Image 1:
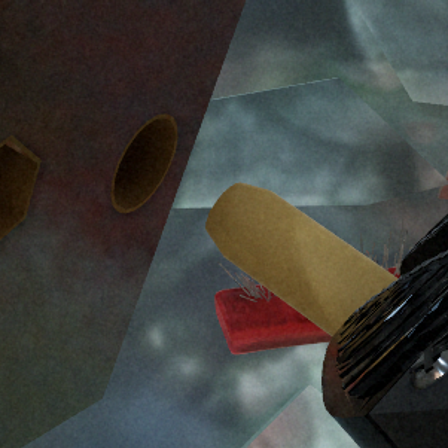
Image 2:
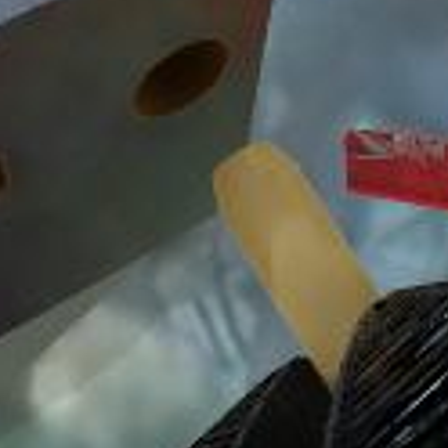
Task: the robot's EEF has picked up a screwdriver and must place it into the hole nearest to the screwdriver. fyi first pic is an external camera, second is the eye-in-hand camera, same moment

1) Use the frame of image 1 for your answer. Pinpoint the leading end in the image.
(225, 208)
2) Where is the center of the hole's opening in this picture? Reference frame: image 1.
(145, 164)
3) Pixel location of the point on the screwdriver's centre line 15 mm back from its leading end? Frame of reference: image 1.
(297, 259)
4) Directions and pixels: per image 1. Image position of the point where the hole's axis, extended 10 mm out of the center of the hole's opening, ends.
(192, 190)
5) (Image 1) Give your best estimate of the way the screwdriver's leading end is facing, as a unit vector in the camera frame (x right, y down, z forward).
[-0.73, -0.58, 0.37]
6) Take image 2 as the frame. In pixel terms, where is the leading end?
(241, 161)
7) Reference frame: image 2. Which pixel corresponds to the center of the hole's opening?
(182, 79)
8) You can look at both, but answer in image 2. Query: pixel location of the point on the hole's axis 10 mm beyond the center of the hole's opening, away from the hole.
(217, 127)
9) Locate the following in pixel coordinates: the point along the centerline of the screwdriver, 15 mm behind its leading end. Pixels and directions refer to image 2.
(294, 247)
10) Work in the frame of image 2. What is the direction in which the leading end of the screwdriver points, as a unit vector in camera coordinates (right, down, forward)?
[-0.54, -0.78, 0.32]
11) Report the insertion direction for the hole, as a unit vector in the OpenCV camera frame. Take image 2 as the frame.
[-0.62, -0.70, 0.35]
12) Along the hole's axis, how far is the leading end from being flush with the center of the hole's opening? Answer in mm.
16.7 mm
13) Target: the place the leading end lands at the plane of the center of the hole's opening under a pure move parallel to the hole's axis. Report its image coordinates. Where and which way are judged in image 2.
(181, 79)
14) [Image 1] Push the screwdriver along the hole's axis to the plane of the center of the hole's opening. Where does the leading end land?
(144, 164)
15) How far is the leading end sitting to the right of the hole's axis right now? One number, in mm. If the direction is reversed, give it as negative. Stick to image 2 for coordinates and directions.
-0.2
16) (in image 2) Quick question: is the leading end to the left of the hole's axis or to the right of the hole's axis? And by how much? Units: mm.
0.2 mm left
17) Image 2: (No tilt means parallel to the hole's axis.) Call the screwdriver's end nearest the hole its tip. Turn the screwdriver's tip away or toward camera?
away
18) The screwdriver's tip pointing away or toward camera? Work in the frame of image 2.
toward
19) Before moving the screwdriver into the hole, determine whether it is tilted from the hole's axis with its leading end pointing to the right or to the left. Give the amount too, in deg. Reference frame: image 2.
6° right
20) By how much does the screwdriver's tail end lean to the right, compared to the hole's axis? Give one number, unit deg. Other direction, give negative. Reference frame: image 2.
-6
